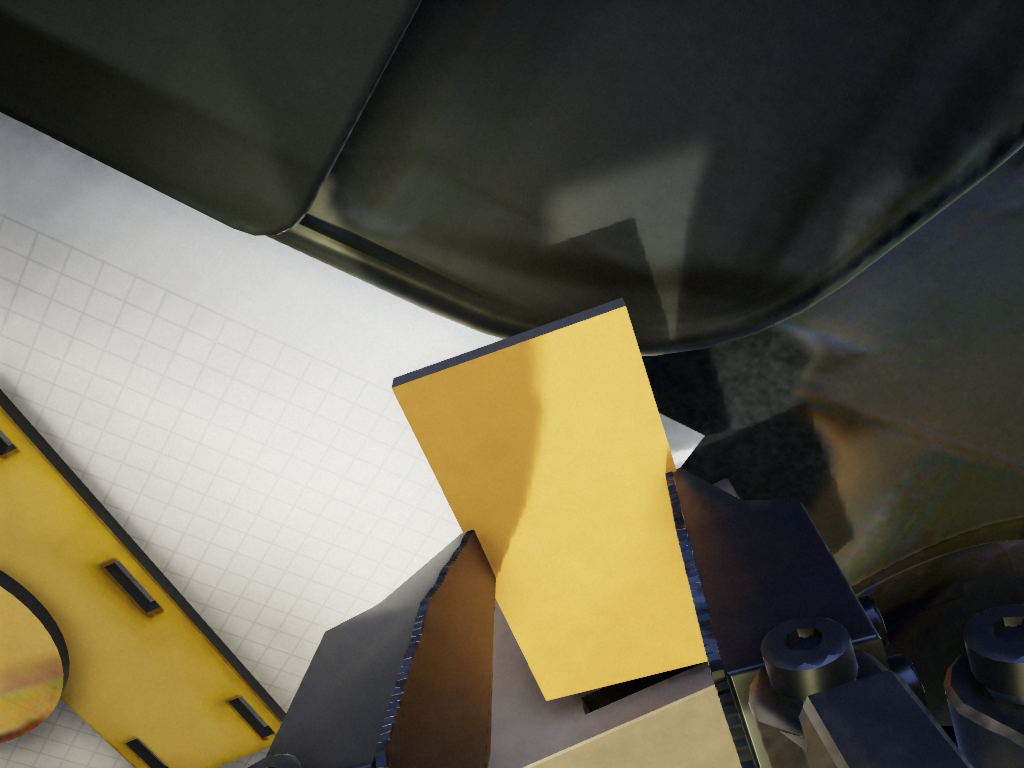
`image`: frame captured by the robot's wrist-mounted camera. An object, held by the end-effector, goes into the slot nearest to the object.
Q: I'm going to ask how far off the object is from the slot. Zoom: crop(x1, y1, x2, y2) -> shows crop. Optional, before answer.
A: crop(280, 158, 890, 768)
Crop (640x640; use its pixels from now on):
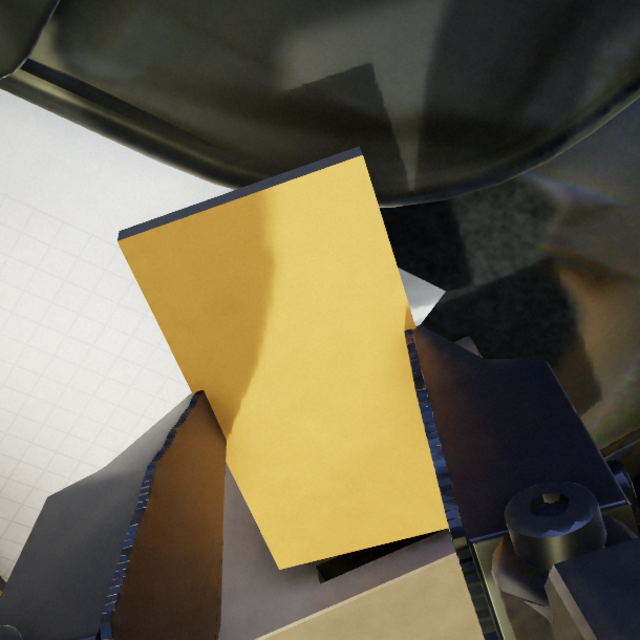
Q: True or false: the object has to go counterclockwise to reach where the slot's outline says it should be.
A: True.
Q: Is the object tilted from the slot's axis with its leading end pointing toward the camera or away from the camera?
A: toward
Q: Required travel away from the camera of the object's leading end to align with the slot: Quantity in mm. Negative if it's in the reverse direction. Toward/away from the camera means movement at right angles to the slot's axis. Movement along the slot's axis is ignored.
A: 1
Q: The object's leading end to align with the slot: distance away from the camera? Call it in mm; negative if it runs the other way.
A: 1
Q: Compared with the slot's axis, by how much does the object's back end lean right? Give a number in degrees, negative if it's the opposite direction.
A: 7.2
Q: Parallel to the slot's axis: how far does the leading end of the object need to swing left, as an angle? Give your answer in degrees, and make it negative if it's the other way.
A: -7.2
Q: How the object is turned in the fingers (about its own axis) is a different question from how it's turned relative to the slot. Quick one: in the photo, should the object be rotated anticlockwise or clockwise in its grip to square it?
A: It should be rotated clockwise in its grip.
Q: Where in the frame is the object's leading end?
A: (376, 541)
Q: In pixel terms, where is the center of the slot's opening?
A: (409, 534)
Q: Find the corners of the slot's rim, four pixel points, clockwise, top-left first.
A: (315, 566), (499, 485), (507, 502), (319, 584)
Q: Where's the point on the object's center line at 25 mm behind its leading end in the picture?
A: (327, 416)
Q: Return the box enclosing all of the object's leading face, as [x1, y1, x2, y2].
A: [281, 507, 475, 576]
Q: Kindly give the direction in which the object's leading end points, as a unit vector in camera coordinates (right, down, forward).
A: [0.33, 0.84, 0.43]
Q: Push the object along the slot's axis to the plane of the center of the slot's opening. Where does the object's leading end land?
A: (385, 556)
